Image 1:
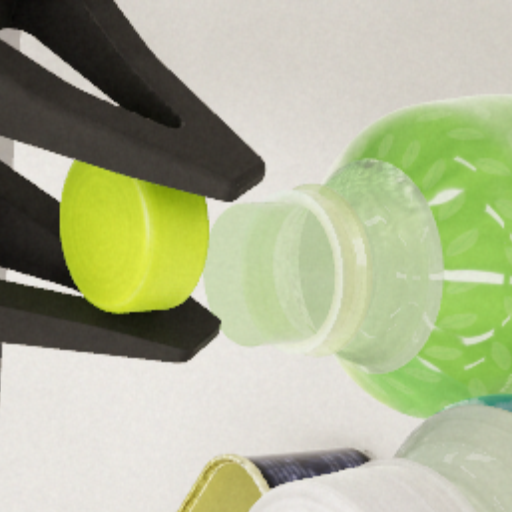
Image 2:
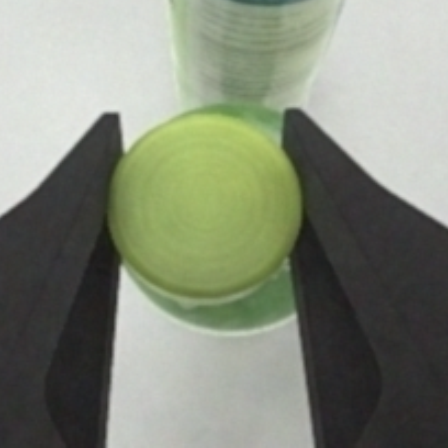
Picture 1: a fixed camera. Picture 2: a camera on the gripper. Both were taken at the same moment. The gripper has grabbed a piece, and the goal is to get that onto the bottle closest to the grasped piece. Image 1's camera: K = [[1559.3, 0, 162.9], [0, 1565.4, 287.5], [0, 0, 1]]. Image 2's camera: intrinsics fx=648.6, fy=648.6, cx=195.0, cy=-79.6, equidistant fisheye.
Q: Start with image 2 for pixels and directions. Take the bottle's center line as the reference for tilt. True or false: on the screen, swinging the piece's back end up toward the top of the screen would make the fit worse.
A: True
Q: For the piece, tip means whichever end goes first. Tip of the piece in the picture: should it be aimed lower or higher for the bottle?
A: higher
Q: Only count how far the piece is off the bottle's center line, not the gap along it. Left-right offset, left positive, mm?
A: 6.1 mm
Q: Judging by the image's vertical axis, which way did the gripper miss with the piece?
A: Down
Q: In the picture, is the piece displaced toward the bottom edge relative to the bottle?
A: Yes
